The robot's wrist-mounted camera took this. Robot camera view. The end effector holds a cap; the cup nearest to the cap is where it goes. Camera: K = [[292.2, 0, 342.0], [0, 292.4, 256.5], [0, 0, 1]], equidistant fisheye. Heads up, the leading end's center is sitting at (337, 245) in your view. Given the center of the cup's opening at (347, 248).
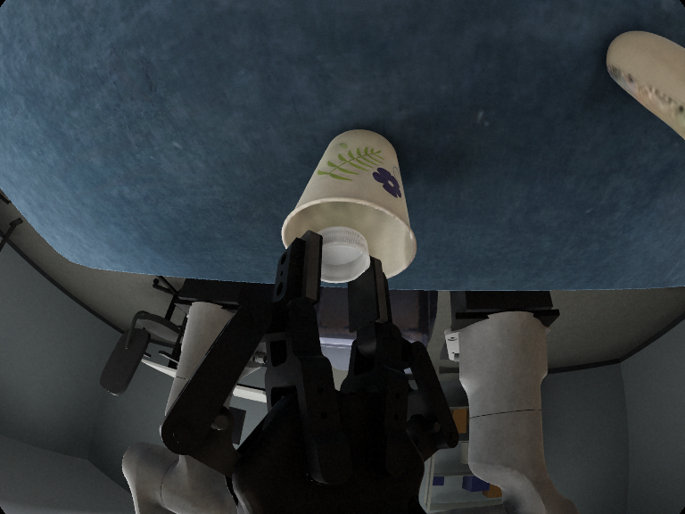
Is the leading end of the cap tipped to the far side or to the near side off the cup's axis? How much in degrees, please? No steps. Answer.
5° to the far side

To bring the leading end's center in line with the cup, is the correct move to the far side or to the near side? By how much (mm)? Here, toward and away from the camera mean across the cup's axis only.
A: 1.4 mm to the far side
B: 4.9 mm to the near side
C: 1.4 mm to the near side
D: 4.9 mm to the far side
D

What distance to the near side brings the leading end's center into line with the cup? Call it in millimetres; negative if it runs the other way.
-4.9

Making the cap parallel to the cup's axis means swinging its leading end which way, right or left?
Right

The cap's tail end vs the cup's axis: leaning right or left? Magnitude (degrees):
10° right

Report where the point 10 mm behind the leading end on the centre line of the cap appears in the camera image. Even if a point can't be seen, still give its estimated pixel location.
(338, 260)

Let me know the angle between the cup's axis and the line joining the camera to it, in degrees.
53

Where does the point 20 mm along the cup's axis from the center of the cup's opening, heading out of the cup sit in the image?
(343, 278)

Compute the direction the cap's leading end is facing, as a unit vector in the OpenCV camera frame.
[-0.06, -0.77, 0.64]

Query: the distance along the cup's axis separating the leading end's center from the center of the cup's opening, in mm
3.0

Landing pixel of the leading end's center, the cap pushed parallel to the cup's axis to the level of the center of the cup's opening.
(337, 241)

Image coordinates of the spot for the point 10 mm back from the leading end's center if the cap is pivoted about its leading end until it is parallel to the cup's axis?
(334, 260)

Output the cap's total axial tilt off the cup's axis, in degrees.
12
